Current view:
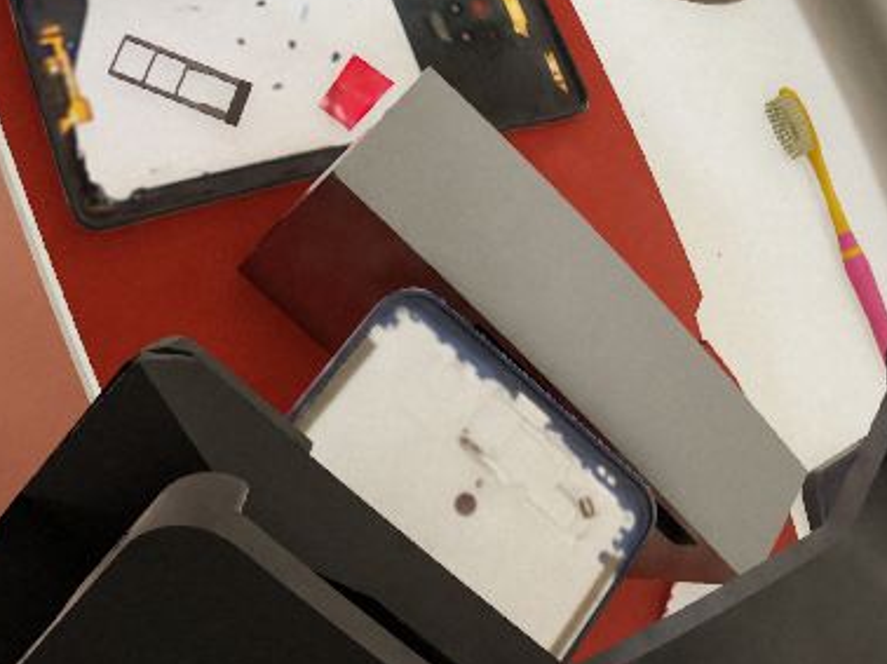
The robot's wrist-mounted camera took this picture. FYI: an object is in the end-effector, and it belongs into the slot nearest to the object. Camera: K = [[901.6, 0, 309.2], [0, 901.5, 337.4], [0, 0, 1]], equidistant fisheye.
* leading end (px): [540, 394]
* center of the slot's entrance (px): [586, 444]
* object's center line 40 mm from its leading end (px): [429, 549]
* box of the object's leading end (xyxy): [416, 284, 656, 494]
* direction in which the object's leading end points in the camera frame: [0.61, -0.74, 0.27]
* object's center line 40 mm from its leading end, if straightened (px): [433, 548]
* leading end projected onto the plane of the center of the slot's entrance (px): [551, 377]
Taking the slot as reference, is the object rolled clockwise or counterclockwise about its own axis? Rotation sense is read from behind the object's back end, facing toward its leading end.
counterclockwise
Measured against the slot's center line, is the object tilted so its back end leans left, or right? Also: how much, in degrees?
left, 1.0 degrees
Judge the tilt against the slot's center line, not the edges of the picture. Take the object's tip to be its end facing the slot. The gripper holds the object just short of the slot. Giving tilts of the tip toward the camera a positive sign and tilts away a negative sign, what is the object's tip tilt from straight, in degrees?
+4.1°
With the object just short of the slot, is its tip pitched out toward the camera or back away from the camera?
Out toward the camera
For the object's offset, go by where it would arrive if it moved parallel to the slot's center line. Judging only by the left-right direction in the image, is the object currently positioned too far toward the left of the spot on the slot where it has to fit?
Yes
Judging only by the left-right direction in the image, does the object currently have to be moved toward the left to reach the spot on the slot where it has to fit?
No
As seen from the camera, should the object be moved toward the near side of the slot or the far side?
far
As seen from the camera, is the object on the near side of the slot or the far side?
near
